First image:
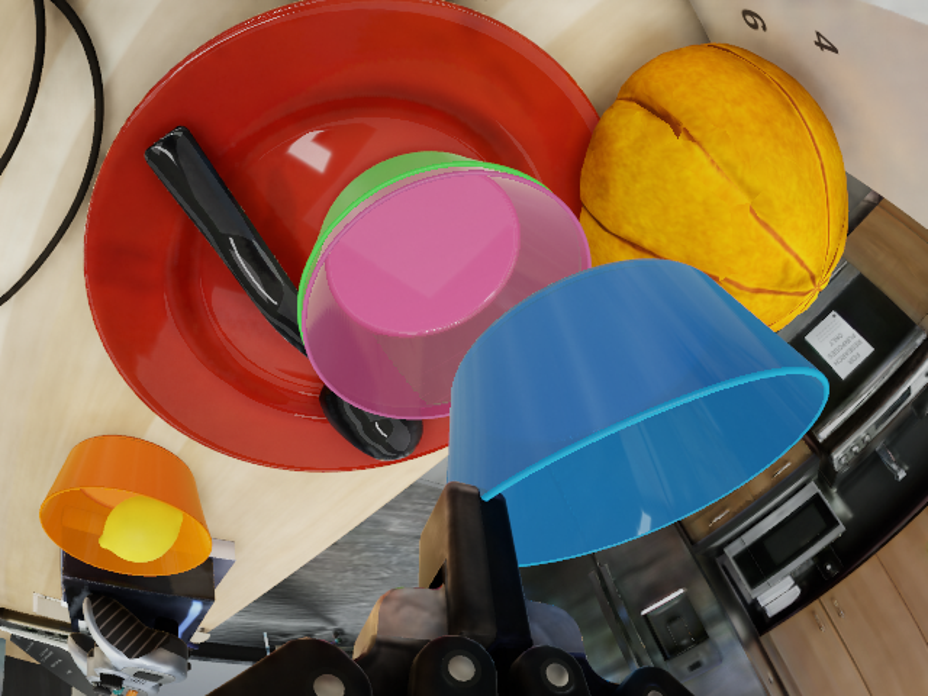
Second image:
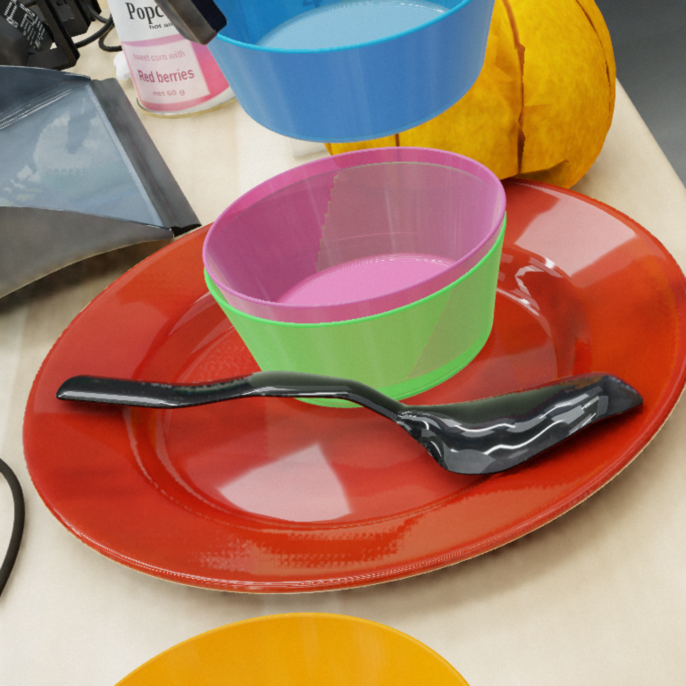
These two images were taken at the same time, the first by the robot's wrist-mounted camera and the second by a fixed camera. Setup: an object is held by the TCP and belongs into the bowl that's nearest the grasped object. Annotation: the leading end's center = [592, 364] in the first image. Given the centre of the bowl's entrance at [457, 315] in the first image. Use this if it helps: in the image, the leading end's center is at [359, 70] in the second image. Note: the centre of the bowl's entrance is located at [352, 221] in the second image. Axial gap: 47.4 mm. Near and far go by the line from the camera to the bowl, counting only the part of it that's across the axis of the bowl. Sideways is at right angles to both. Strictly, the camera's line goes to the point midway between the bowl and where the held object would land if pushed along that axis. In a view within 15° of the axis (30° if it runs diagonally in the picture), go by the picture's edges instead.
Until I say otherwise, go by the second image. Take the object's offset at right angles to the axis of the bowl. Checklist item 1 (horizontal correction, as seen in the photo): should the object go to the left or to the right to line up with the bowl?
Left

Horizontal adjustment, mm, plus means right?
-15.1 mm

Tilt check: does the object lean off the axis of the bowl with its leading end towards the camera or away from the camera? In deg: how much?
away, 10°

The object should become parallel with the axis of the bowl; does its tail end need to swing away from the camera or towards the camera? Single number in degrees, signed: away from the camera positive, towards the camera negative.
10

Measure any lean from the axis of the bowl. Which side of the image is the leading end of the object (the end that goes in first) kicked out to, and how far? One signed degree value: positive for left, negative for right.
2°

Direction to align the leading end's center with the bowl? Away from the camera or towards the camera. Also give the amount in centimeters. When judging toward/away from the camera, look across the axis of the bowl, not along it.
towards, 2.91 cm

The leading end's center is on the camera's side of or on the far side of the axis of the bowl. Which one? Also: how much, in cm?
far side, 2.91 cm
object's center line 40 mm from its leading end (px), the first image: [638, 472]
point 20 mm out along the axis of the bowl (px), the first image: [474, 349]
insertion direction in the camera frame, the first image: [-0.31, -0.65, 0.69]
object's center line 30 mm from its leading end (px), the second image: [348, 2]
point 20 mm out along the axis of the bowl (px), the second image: [342, 176]
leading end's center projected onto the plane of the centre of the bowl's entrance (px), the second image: [382, 178]
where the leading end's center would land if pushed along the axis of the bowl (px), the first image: [534, 284]
